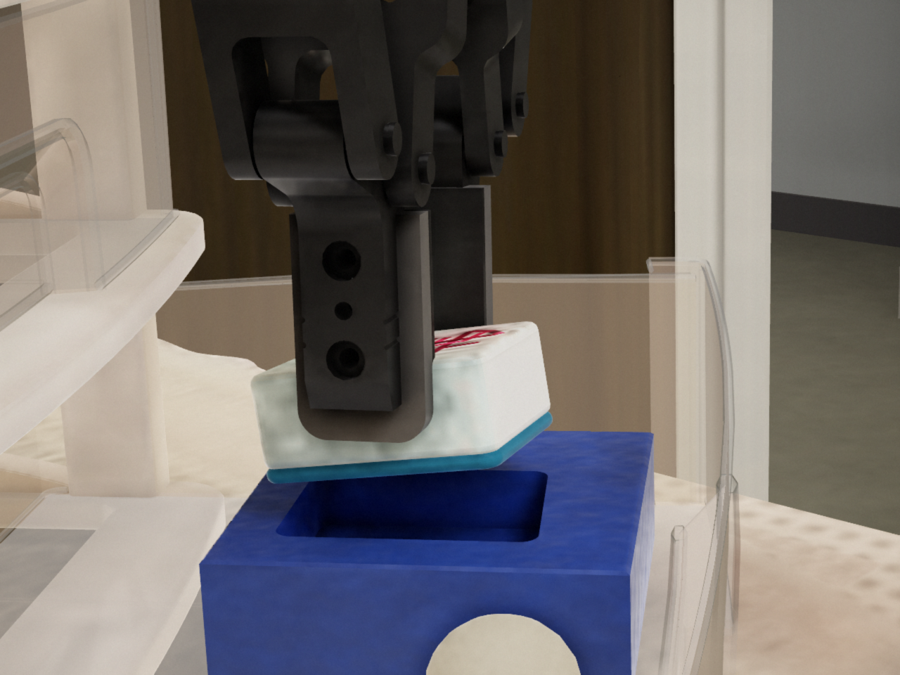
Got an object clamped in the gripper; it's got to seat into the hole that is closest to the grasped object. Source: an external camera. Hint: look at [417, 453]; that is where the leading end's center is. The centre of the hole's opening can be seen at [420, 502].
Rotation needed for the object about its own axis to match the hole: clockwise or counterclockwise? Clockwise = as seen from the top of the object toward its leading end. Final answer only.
Counterclockwise
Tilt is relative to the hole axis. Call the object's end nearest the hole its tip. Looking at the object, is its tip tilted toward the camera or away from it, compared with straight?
toward
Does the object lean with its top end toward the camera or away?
away
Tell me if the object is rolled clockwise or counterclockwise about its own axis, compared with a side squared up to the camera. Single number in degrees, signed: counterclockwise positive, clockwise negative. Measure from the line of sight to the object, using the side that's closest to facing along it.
-26
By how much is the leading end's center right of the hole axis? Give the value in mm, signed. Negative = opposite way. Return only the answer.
-0.2
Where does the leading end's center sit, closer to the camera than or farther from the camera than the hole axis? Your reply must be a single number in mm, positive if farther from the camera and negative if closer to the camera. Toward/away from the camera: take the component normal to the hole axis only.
0.5
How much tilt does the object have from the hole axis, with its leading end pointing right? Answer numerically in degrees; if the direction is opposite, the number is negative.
7
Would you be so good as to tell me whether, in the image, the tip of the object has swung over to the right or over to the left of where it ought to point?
It has swung 7° over to the right.
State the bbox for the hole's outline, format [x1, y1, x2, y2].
[272, 467, 556, 542]
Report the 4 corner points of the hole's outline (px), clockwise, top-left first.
[317, 467], [556, 471], [535, 542], [272, 536]
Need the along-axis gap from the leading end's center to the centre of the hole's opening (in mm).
9.0
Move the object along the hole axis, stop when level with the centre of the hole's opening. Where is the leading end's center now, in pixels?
[419, 501]
